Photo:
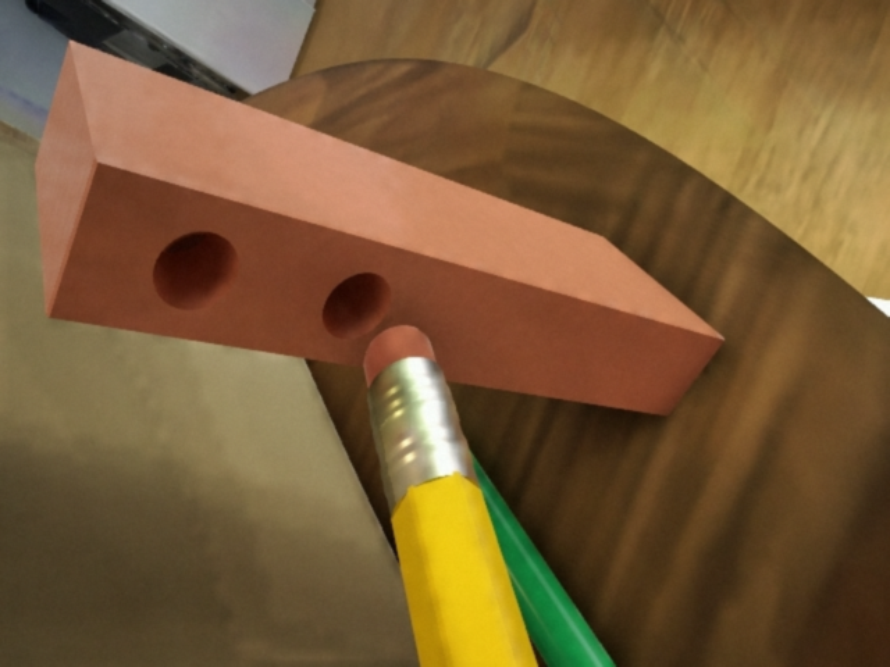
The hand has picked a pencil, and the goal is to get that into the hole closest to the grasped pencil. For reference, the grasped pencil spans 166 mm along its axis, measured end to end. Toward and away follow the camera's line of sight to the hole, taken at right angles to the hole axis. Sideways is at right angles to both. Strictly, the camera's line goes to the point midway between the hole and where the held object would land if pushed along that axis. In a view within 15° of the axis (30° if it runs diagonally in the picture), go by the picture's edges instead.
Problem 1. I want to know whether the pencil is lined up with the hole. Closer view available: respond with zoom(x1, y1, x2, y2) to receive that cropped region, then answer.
zoom(190, 120, 600, 530)
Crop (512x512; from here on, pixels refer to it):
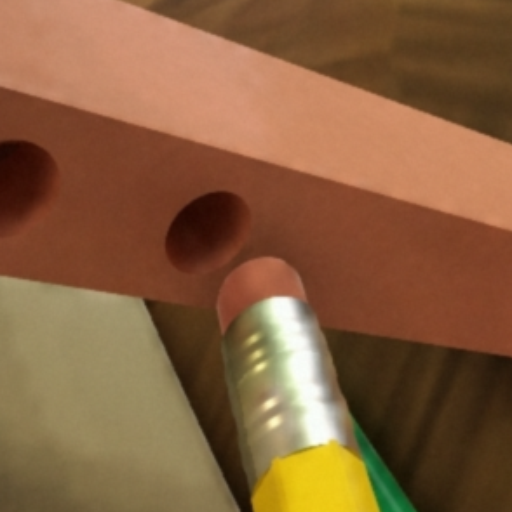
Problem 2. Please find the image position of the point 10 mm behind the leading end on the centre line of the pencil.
[282, 381]
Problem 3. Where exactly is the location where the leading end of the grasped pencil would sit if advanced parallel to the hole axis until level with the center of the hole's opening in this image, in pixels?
[207, 208]
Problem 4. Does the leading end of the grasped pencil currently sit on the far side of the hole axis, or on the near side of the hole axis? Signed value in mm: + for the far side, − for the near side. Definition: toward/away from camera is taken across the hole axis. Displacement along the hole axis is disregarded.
-2.4
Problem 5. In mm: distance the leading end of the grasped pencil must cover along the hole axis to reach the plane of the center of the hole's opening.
11.1 mm
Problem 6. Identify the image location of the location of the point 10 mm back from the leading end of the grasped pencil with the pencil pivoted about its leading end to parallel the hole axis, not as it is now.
[311, 372]
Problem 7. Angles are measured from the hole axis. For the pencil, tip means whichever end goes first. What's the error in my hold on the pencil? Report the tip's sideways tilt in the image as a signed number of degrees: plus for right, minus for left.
12°
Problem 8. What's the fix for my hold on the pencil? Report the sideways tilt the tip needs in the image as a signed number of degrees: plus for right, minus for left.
-12°
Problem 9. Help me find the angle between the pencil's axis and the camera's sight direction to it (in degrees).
42 deg
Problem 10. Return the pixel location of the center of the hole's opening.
[208, 233]
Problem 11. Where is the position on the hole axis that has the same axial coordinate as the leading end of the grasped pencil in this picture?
[257, 312]
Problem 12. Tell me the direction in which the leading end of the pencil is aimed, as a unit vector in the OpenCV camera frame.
[-0.22, -0.63, 0.74]
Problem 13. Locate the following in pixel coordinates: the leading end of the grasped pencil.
[256, 285]
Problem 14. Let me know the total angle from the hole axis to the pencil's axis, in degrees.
12 deg
